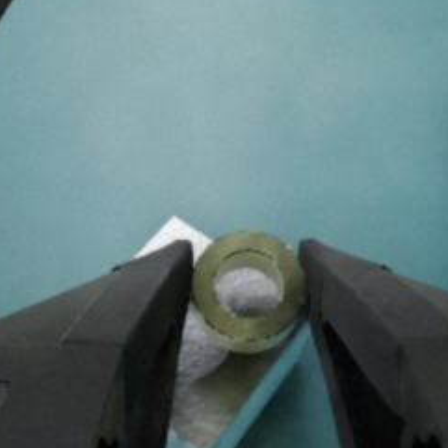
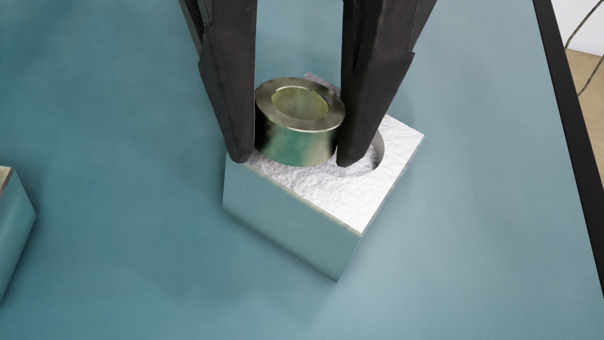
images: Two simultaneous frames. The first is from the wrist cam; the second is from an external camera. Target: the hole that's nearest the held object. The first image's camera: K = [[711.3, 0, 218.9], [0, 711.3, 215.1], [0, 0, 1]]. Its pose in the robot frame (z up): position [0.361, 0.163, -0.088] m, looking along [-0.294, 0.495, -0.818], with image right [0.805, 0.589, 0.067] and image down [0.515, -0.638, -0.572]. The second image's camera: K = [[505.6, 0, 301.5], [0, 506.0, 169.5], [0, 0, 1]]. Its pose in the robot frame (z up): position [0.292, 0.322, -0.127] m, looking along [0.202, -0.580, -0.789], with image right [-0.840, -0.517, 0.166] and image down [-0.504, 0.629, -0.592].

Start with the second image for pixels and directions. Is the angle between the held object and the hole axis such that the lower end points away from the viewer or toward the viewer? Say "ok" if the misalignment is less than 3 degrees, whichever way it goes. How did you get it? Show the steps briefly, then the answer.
If it were straight, the held object would be seen about 41° from end-on
It's seen about 53° from end-on
Its top leans 53 - 41 = 12° away from the viewer, so its lower end points toward the viewer
Answer: toward

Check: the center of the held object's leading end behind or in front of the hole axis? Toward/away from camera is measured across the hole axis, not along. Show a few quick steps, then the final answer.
The second image: lower end at [292, 137], hole at [340, 140]
The first image: lower end at [246, 299], hole at [176, 326]
Let g be the gap along the axis, d the offset away from the second image's camera, and s the offset to the right in the second image
s ≈ -13.5 mm
In the second image it looks -3.7 mm out along the axis: 0.67 g + 0.74 d + 0.05 s = -3.7
In the first image it looks 6.7 mm out along the axis: 0.44 g - 0.85 d + 0.28 s = 6.7
Solving: g = 5.8 mm, d = -9.3 mm
Answer: in front
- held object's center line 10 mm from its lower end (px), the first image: [248, 286]
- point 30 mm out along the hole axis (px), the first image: [179, 259]
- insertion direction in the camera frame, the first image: [-0.07, 0.57, 0.82]
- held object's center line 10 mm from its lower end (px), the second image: [299, 108]
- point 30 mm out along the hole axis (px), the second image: [367, 64]
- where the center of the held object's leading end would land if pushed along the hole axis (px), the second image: [289, 150]
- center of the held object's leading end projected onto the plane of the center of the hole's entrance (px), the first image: [243, 311]

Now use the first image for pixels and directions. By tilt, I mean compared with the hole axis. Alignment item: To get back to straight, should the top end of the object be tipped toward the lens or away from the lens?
The top end should be tipped 12° away from the lens.

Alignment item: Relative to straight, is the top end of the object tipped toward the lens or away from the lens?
The top end is tipped 12° toward the lens.
